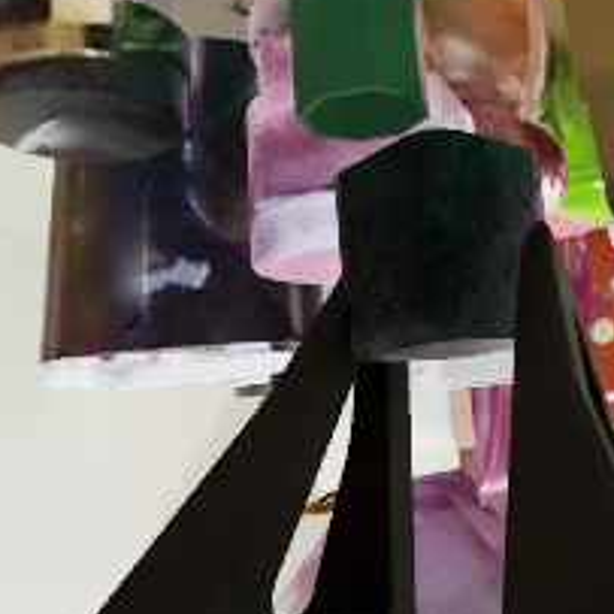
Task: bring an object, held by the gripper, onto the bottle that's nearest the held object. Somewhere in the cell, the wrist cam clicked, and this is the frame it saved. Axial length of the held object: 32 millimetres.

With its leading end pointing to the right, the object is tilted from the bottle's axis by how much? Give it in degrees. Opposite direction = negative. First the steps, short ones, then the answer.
Leading end at [435, 168]
30 mm back along its center line: [452, 338]
If it were straight, that would be at [454, 338]
The difference has a component of 2.7 px to the left
At about 6.02 px/mm, that's 2.7 / 6.02 = 0.4 mm
Its back end leans asin(0.4 / 30) = 1° that way, so its leading end points to the right
Answer: 1
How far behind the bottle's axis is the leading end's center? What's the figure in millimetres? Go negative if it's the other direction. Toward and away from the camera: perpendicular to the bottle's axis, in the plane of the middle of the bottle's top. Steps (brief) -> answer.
Leading end at [435, 168], bottle at [364, 117]
Gap along the axis ≈ 9.4 mm
Pushed straight on, it lands at [429, 120]
Its miss has a component of 9.5 px away from the viewer
Scale that way ≈ 2.22 px/mm
Offset = 9.5 / 2.22 = 4.3 mm
Answer: 4.3
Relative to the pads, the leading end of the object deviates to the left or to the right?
left
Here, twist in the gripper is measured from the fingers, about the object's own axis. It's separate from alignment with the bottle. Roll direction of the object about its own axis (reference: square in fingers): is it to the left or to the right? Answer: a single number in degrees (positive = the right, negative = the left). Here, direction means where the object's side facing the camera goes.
-27
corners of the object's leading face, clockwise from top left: [320, 182], [430, 121], [552, 155], [438, 202]
